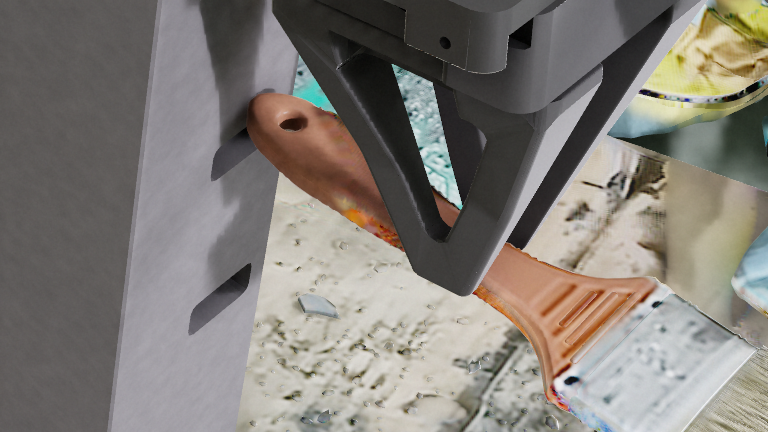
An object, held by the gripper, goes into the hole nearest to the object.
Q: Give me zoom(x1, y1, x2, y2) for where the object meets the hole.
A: zoom(150, 0, 420, 270)
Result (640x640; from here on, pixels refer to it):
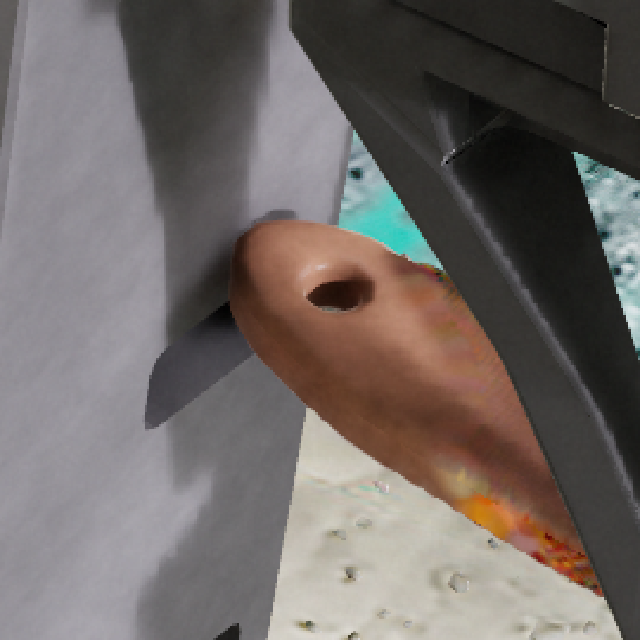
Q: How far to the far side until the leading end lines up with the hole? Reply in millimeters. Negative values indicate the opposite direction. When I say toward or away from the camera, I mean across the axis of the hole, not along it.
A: +8.6
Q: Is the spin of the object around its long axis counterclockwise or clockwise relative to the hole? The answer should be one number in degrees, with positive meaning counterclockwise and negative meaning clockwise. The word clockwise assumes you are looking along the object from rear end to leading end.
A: +5
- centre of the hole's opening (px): (223, 340)
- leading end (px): (240, 250)
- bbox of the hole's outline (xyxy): [143, 252, 302, 429]
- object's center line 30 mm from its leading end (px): (489, 413)
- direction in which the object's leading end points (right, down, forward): [-0.79, -0.52, 0.33]
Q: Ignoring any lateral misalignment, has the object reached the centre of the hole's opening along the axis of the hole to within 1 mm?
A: yes
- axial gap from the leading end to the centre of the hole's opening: 0.2 mm
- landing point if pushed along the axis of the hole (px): (239, 249)
